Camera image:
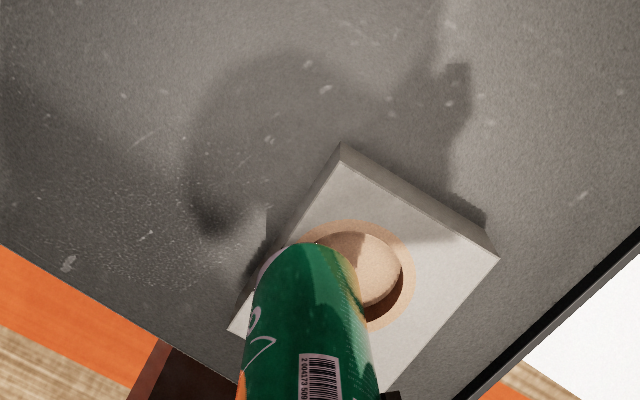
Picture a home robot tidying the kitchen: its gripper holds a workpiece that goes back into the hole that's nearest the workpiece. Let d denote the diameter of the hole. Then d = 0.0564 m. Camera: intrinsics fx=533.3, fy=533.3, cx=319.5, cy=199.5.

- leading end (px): (307, 281)
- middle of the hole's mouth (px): (349, 280)
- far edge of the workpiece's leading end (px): (305, 320)
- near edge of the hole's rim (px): (352, 231)
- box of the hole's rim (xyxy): [295, 231, 403, 325]
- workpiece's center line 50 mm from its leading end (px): (307, 339)
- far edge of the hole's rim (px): (345, 325)
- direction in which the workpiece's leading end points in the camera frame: [-0.03, -0.35, 0.93]
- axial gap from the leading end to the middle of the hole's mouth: 2.8 mm
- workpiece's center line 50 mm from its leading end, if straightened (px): (299, 341)
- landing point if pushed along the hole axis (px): (307, 279)
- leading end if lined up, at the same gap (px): (349, 282)

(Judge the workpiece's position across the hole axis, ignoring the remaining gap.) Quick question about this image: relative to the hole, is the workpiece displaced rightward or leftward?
It's displaced leftward.

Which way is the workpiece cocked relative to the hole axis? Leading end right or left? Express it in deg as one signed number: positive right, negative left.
-4

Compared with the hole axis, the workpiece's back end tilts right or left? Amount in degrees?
right, 4°

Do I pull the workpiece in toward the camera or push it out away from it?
Pull it in toward the camera, 1.1 mm.

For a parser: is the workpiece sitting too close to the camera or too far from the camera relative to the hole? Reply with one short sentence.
It is too far from the camera.

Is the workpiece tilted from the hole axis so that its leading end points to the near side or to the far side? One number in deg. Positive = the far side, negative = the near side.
1

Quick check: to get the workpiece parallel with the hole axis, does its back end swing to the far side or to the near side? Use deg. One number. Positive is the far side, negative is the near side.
1
